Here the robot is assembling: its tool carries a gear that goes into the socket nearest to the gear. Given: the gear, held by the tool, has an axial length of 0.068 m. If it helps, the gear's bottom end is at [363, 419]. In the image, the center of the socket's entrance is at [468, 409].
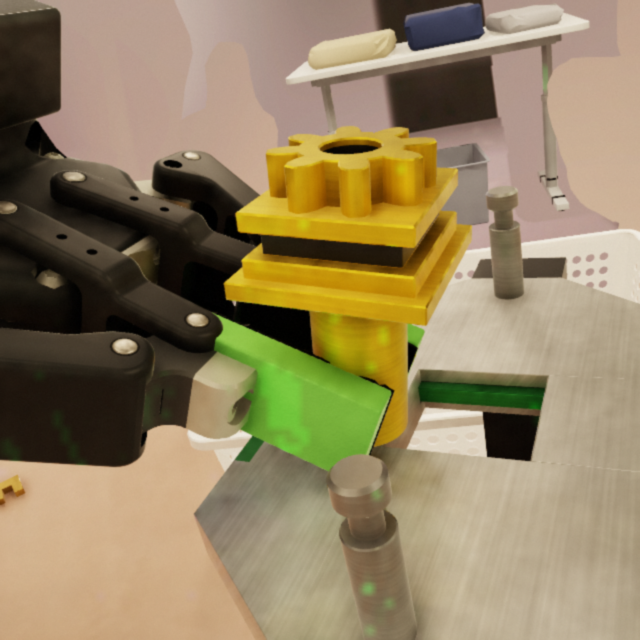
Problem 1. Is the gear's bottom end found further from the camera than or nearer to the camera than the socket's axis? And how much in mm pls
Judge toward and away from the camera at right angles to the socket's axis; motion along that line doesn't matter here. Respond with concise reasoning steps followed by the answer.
Lower end at [363, 419], socket at [468, 409]
Gap along the axis ≈ 9.4 mm
Pushed straight in, it lands at [369, 449]
Its miss has a component of 27.4 px nearer to the camera
Scale that way ≈ 2.32 px/mm
Offset = 27.4 / 2.32 = 11.8 mm
Answer: 11.8 mm nearer

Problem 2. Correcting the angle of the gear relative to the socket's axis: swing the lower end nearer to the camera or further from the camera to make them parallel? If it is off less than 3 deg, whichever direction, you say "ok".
ok

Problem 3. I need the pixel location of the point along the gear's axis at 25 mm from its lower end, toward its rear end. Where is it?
[359, 332]

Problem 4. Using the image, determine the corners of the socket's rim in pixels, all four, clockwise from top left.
[419, 369], [548, 375], [530, 460], [381, 445]

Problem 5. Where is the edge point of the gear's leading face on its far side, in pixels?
[362, 394]

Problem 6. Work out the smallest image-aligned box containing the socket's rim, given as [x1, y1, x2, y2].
[381, 369, 548, 460]

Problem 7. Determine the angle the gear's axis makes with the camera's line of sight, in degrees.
53

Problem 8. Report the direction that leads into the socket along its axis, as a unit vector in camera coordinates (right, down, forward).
[0.19, 0.88, 0.43]

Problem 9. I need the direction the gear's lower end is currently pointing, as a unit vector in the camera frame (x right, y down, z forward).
[0.07, 0.88, 0.48]

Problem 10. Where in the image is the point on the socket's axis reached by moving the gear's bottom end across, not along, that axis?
[464, 379]

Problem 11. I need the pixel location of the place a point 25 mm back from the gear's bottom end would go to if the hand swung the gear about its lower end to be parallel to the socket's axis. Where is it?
[345, 331]
